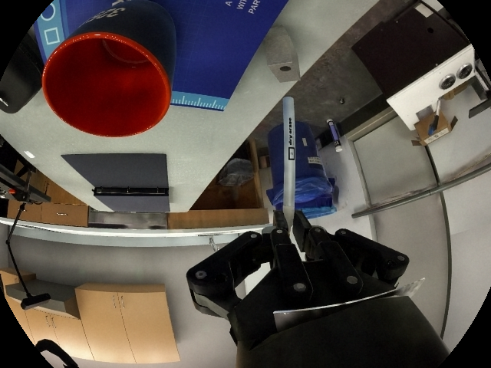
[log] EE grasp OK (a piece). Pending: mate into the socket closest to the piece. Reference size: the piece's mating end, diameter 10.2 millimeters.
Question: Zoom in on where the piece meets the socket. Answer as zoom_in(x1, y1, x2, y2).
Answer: zoom_in(240, 50, 340, 150)
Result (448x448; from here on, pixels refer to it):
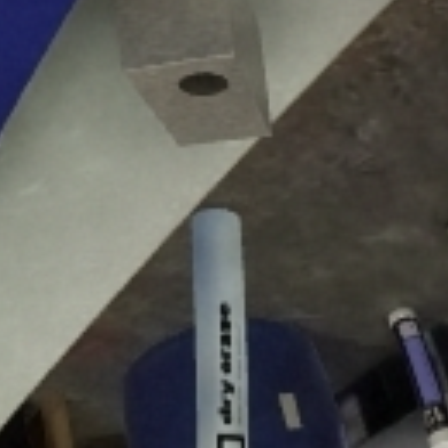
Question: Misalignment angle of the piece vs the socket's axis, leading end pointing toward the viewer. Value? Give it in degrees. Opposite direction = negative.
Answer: -5
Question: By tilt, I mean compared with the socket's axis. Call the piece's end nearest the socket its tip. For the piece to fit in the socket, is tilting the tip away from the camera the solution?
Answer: No
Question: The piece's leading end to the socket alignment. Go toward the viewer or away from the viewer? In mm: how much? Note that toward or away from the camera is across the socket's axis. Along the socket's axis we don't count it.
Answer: 1.6 mm away
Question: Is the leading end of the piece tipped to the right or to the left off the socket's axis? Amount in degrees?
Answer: 0°
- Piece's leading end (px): x=215, y=217
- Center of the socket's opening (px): x=203, y=84
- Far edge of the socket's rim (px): x=204, y=95
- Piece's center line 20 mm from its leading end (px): x=219, y=304
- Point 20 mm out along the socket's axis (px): x=210, y=162
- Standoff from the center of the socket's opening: 33.7 mm
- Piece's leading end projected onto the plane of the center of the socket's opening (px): x=204, y=81
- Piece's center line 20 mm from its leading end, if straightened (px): x=220, y=306
